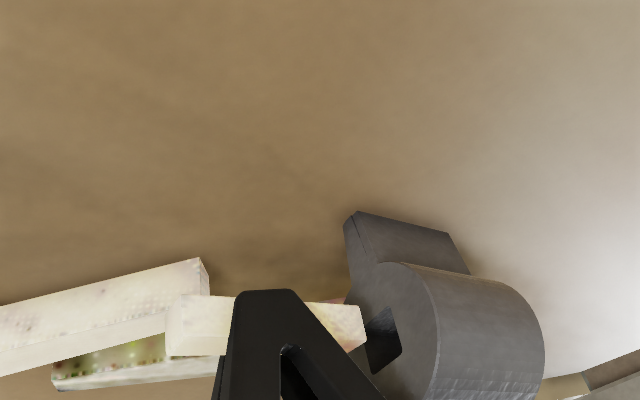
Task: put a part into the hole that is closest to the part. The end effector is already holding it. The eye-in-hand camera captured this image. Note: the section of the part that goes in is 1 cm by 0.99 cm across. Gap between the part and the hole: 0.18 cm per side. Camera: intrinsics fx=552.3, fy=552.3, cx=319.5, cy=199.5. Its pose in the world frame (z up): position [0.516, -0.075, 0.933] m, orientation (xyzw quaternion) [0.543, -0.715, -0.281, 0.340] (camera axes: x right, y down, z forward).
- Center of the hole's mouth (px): (380, 340)
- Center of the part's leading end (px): (355, 329)
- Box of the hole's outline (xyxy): [360, 304, 403, 376]
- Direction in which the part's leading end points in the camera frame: [0.86, 0.14, 0.49]
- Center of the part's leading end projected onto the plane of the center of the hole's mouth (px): (377, 331)

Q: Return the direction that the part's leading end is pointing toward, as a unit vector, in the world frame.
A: [-0.62, -0.78, -0.04]

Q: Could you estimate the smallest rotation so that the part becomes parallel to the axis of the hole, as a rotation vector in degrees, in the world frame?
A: [-2, 1, -4]

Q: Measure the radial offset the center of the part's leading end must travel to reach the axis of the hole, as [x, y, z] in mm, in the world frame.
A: [0.3, -0.3, 2.6]

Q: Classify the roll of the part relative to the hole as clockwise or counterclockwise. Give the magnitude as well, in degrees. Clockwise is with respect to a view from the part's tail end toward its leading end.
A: Clockwise, 3.8°

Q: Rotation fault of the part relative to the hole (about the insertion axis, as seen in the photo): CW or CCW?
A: CW

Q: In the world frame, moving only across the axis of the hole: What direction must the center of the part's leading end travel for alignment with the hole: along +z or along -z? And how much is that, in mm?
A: +z, 2.6 mm

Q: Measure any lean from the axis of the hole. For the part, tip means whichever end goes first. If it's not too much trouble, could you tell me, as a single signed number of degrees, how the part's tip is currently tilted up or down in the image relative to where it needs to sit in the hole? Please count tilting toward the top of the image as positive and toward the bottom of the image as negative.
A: +3.7°

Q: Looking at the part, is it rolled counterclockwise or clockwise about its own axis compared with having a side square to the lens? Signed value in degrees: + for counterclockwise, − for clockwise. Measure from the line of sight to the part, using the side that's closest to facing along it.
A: 23.9

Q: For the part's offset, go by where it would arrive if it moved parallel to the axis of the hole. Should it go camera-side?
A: Yes.

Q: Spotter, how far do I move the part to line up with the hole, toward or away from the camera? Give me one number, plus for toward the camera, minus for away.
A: +1.7 mm
